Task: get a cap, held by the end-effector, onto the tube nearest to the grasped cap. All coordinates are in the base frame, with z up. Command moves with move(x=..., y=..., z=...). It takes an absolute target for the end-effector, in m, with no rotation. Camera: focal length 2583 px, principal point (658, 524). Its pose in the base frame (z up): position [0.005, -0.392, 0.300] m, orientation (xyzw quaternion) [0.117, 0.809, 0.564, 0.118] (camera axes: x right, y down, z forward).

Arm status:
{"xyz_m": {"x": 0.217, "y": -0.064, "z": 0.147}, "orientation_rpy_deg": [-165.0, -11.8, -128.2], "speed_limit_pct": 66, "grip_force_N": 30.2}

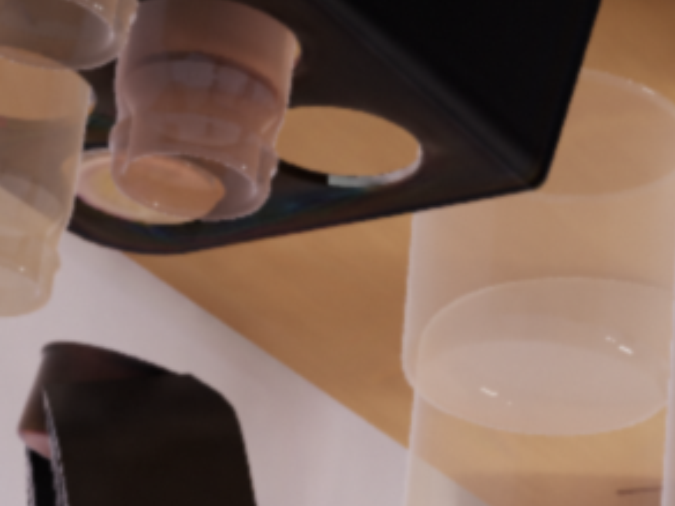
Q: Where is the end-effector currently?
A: {"x": 0.217, "y": -0.064, "z": 0.147}
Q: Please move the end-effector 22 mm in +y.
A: move(x=0.217, y=-0.042, z=0.147)
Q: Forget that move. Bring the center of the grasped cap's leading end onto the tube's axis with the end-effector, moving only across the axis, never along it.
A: move(x=0.214, y=-0.060, z=0.147)
